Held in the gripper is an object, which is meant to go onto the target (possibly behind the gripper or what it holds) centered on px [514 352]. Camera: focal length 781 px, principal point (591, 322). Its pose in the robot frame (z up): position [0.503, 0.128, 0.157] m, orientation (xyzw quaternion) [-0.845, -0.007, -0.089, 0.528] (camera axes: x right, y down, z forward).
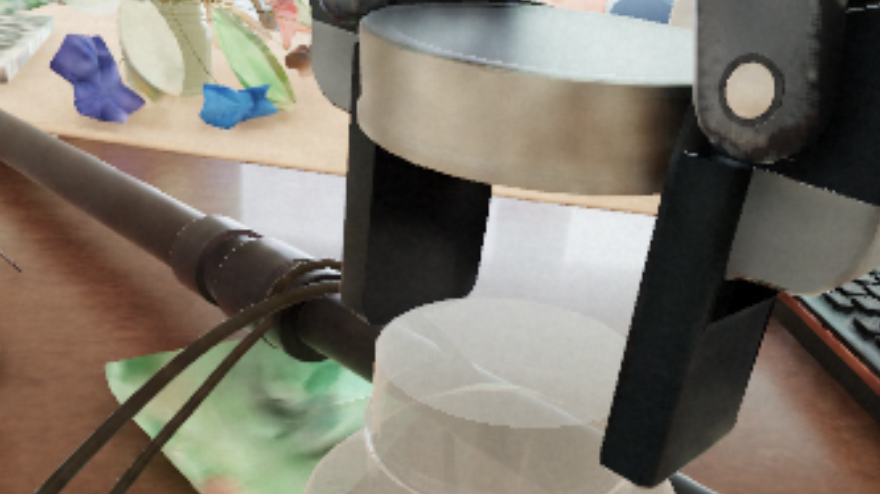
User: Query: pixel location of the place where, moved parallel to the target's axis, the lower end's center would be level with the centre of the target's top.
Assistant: (526, 358)
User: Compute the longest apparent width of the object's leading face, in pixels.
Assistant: 394 px
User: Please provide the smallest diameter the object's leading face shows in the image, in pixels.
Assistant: 110 px
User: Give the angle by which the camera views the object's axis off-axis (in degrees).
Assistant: 74°
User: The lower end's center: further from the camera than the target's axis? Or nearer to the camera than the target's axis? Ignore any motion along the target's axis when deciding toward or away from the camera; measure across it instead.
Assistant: Nearer
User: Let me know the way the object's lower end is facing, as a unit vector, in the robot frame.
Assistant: [0.05, 0.06, -1.00]
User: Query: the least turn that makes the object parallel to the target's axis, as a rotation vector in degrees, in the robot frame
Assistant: [-3, 3, 0]
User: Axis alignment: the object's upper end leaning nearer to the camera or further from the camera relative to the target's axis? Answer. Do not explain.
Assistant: Nearer
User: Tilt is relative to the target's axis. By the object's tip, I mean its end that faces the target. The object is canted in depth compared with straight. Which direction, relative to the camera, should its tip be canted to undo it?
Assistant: Toward the camera
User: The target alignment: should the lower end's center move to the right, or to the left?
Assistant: Left
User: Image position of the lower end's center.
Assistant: (558, 129)
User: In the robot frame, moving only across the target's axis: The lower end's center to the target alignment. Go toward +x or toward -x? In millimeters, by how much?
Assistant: -x, 1.6 mm
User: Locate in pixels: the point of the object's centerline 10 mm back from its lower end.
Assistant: (567, 40)
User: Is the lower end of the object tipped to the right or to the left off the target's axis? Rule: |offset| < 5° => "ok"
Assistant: ok
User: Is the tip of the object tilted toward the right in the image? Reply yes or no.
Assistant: yes
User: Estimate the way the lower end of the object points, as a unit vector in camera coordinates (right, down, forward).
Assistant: [-0.11, 0.87, 0.48]
